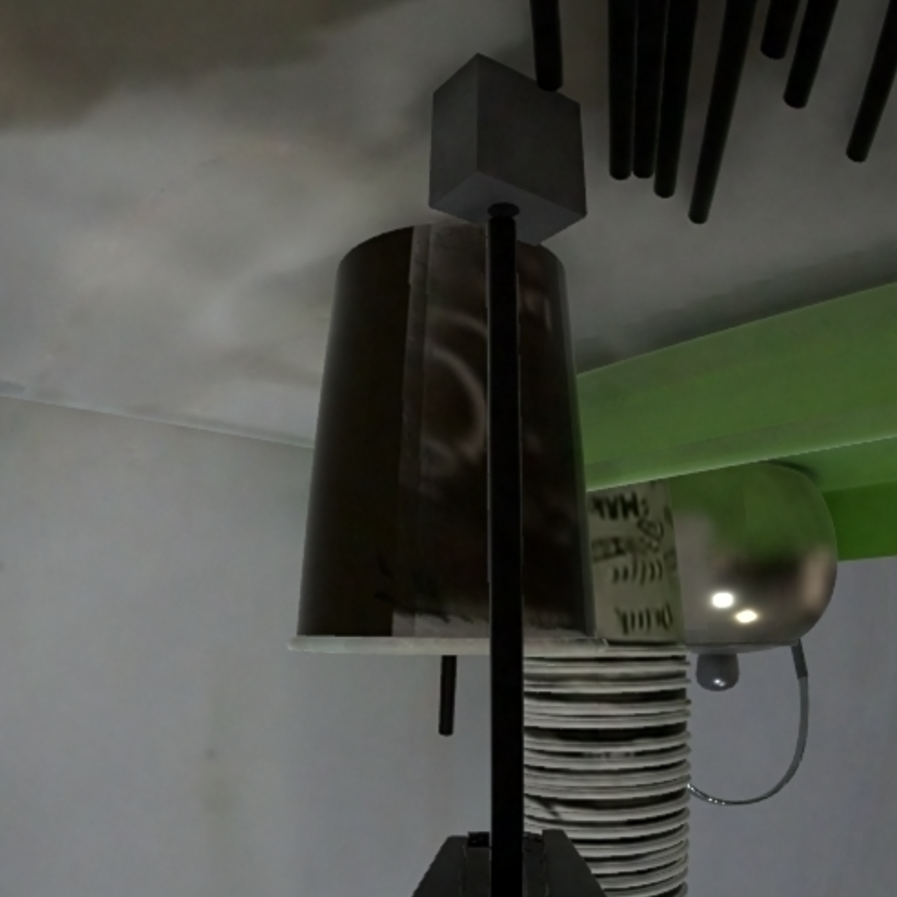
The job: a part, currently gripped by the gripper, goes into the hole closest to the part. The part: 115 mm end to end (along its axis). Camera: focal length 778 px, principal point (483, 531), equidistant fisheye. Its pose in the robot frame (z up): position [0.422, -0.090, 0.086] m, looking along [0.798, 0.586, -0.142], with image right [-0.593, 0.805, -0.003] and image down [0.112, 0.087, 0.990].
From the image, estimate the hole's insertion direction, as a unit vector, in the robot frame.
[0.00, 0.00, -1.00]

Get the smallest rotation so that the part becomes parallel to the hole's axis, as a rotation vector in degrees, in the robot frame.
[0, 1, 0]

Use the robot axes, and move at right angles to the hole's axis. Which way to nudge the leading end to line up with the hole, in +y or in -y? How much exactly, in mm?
+y, 1.8 mm

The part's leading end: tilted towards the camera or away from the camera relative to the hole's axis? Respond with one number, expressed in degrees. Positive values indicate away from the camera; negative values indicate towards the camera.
0.7

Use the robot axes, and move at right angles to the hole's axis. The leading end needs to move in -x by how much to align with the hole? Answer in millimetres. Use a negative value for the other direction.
-1.8

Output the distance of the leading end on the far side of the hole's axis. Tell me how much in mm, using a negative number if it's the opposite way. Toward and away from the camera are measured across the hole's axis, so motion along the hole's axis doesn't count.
-2.6

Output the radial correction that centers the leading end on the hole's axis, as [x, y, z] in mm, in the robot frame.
[1.8, 1.8, 0.0]

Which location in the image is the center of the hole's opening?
(503, 210)

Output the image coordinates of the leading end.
(501, 223)

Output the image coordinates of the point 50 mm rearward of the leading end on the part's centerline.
(505, 570)

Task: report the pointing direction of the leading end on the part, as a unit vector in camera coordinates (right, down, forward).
[-0.01, -0.99, 0.15]

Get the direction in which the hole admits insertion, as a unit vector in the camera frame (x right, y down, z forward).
[0.00, -0.99, 0.14]

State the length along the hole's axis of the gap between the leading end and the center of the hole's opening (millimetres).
3.7 mm

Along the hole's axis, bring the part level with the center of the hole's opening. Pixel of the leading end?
(501, 201)

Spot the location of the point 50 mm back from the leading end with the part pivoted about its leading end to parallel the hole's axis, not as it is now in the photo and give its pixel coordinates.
(502, 571)
